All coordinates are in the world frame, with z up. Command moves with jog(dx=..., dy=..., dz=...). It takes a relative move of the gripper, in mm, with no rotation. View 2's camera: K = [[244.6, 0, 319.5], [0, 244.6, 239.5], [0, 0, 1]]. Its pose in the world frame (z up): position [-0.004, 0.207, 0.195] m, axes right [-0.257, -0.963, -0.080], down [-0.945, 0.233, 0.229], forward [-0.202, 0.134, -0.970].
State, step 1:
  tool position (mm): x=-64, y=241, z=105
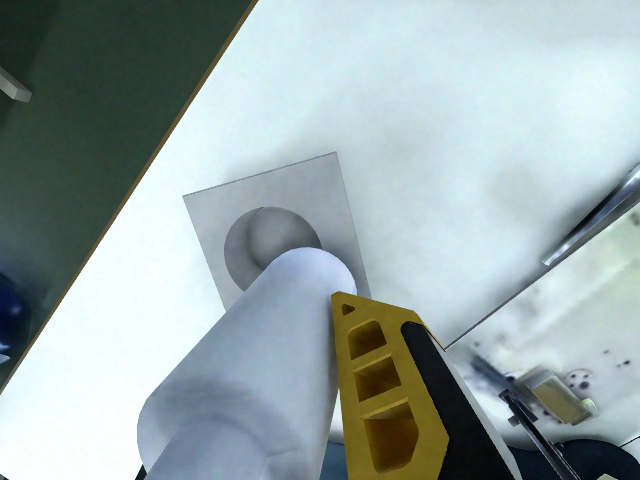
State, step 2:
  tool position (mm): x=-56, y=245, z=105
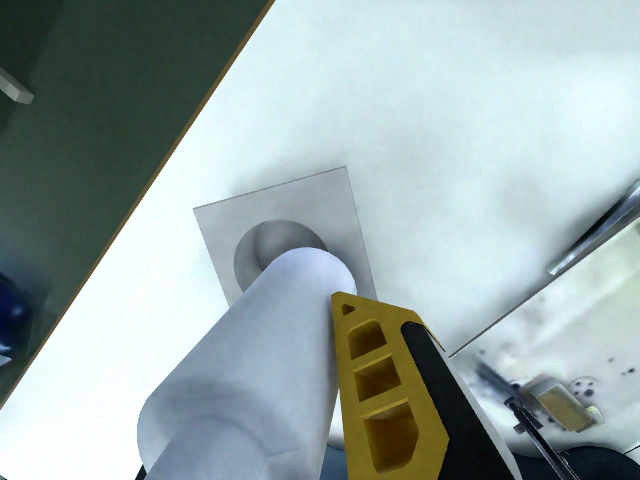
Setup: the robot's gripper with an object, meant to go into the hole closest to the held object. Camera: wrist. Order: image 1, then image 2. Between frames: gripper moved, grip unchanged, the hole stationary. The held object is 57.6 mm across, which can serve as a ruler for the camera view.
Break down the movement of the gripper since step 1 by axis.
x=8, y=4, z=0
